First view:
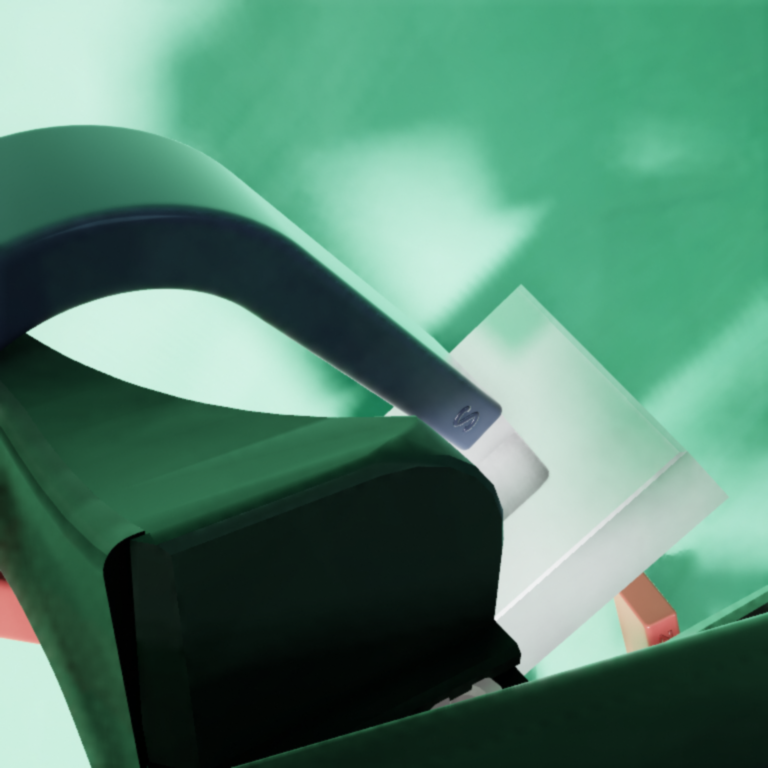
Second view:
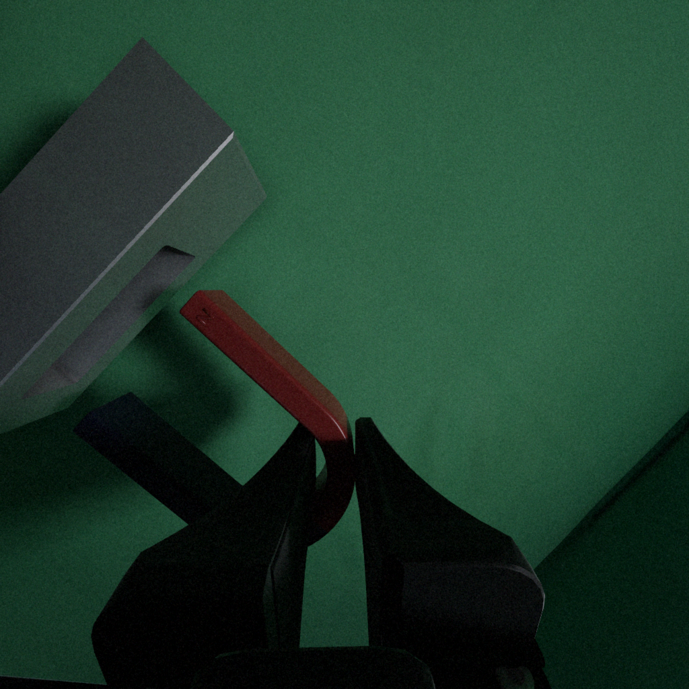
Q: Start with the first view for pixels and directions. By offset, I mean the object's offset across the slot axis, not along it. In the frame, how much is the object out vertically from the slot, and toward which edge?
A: 4 mm, toward the top edge
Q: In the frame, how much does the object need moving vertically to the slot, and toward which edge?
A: 4 mm, toward the bottom edge
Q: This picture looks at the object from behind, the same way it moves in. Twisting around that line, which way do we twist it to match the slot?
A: Clockwise.
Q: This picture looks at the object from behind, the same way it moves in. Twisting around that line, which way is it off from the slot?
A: Counterclockwise.
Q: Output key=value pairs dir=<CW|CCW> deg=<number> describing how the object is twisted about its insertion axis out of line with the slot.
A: dir=CCW deg=4
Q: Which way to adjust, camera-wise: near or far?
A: Near.
